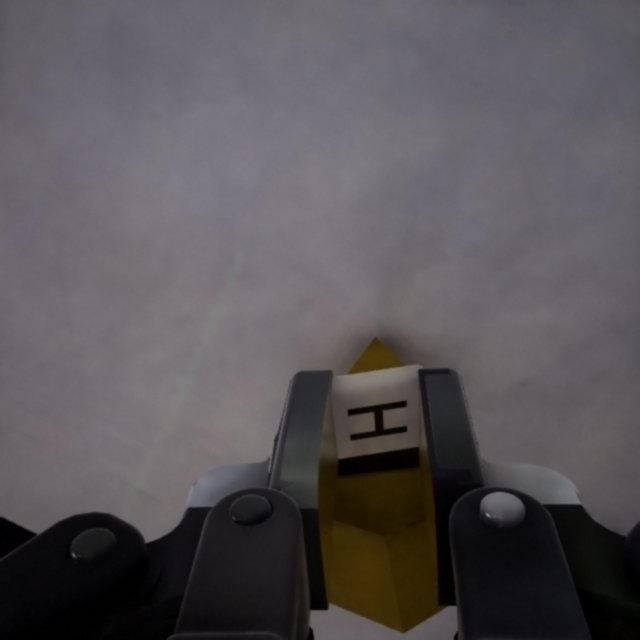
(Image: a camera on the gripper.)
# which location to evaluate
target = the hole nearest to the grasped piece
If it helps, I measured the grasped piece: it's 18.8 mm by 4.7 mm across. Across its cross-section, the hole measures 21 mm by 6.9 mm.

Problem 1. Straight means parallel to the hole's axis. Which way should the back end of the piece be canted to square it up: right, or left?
It should be canted left.

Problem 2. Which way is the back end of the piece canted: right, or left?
It's canted right.

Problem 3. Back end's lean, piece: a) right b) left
a

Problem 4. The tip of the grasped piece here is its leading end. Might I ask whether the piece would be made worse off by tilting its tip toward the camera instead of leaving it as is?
No

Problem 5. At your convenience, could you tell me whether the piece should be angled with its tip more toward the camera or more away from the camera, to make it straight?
Toward

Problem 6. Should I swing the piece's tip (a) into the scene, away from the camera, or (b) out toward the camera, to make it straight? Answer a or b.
b

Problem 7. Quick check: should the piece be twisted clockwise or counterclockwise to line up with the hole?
clockwise
